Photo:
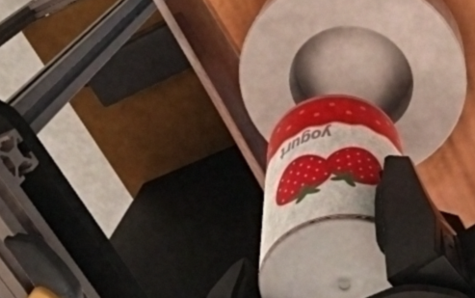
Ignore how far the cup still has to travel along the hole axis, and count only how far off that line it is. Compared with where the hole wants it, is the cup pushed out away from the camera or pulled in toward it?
Pushed out
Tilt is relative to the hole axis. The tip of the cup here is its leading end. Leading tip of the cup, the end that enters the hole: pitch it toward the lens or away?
Away
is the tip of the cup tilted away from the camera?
no
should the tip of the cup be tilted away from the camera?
yes
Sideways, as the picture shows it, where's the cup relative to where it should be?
Too far left
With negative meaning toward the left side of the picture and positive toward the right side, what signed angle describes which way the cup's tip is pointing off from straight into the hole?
-10°
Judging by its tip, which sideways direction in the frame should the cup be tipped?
Right
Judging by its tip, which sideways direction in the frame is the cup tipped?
Left
